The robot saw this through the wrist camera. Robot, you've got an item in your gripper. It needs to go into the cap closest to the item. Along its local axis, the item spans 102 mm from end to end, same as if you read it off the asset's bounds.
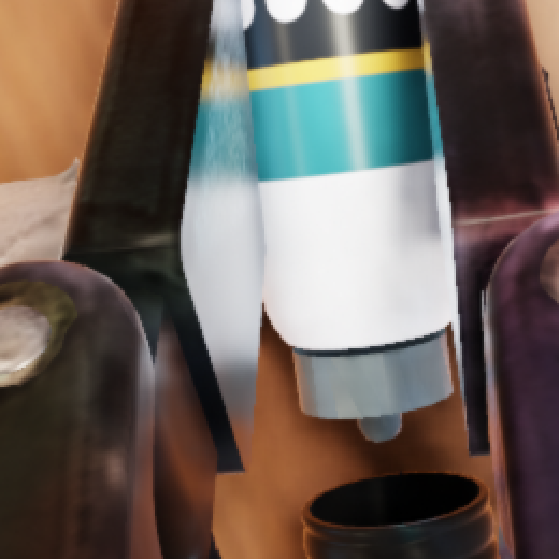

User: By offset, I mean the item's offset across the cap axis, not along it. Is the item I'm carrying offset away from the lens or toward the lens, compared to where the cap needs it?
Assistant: It's offset away from the lens.
